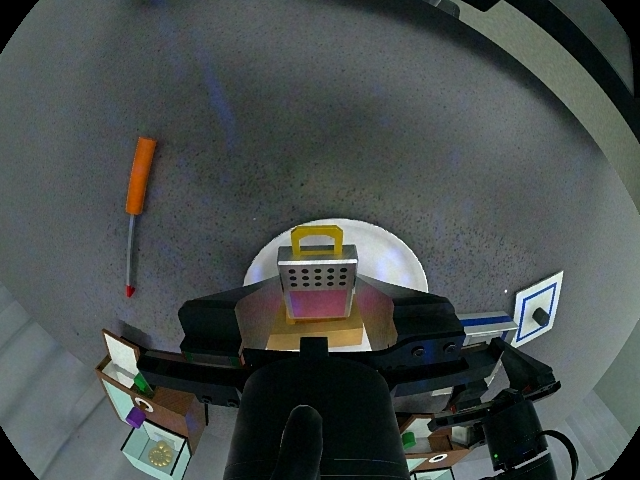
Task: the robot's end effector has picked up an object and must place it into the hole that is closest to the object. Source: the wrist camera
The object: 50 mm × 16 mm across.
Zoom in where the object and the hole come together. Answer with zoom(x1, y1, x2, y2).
zoom(260, 210, 400, 350)
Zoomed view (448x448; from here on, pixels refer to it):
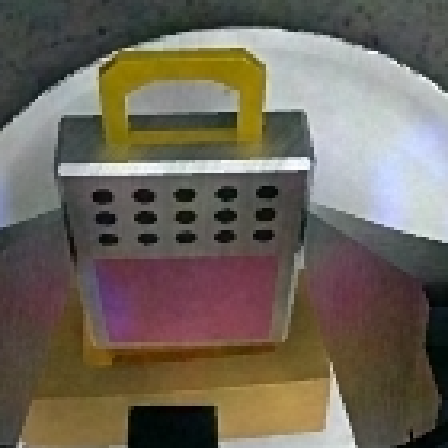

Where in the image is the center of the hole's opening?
(179, 330)

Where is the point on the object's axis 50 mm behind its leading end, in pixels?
(185, 201)

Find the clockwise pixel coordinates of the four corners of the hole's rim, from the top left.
(85, 307), (273, 291), (279, 351), (83, 366)

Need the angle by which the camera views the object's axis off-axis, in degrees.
30.5 degrees

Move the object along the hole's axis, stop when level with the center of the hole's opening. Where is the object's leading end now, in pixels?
(190, 329)

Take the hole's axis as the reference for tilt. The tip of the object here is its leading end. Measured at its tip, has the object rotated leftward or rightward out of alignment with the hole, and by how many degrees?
Leftward, 7.7°

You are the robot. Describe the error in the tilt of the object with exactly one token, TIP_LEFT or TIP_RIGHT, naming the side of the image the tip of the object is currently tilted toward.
TIP_LEFT

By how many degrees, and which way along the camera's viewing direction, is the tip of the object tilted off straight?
5.7° toward the camera

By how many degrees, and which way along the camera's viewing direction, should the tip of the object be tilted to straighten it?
5.7° away from the camera

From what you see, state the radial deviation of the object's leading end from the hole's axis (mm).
2.9 mm
